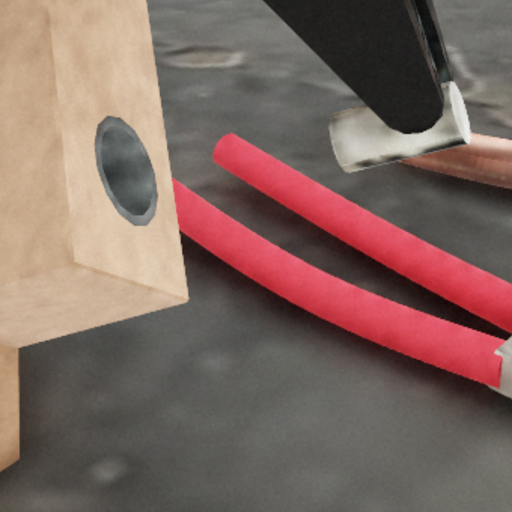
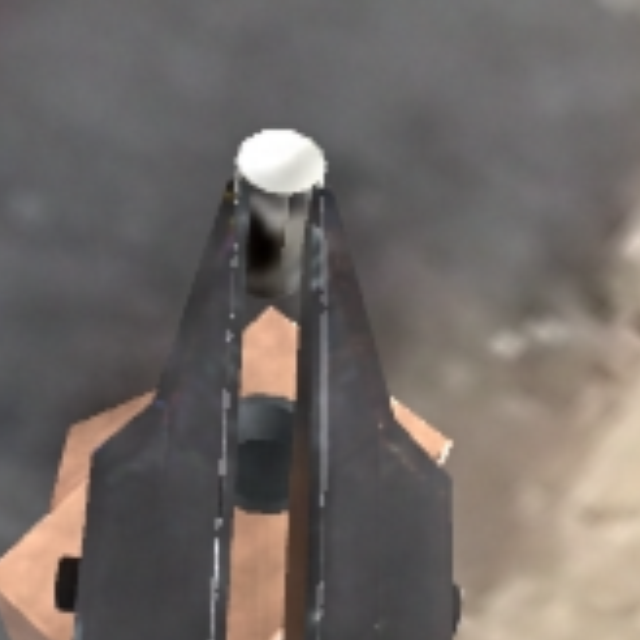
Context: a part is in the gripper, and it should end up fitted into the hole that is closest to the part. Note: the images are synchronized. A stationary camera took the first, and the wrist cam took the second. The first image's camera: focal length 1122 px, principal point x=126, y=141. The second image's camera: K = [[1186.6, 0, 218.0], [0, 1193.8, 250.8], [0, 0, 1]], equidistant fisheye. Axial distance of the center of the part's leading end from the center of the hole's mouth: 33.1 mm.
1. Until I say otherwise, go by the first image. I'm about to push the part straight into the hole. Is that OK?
No. Tilt the part's back end 3 deg up in the image, pivoting on its leading end. Move the part 6 mm up in the image and 4 mm toward the camera. Then slide it straight in.
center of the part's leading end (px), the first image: x=341, y=143
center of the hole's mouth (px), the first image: x=127, y=170
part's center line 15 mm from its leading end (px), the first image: x=441, y=117
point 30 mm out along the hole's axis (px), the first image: x=300, y=111
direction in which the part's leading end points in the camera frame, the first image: [-0.86, 0.24, 0.46]
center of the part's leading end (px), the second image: x=267, y=267
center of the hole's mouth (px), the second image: x=265, y=452
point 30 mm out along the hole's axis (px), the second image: x=281, y=334
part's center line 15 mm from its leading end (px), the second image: x=279, y=178
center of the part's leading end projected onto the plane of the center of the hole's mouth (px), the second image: x=252, y=406
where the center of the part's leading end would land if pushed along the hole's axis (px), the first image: x=149, y=204
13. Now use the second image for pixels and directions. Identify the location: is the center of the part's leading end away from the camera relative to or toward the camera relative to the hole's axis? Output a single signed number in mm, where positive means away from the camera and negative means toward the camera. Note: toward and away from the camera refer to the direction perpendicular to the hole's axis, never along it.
7
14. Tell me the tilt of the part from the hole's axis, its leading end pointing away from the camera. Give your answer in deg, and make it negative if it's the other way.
-3
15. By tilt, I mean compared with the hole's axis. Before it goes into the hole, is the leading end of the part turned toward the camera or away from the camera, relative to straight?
toward
